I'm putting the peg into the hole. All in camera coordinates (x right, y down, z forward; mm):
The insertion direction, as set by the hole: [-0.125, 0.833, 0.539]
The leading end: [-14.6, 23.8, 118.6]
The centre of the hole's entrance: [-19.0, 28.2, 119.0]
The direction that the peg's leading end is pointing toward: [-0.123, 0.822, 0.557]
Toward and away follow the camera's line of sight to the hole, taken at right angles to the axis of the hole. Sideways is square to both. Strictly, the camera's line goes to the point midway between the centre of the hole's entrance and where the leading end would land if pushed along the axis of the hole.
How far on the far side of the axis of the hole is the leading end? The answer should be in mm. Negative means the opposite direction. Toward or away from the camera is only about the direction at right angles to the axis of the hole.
1.8

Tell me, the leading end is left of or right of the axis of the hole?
Right

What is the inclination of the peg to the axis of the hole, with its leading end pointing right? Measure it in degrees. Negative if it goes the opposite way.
0

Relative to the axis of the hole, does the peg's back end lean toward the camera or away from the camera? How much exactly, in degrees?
Toward, 1°
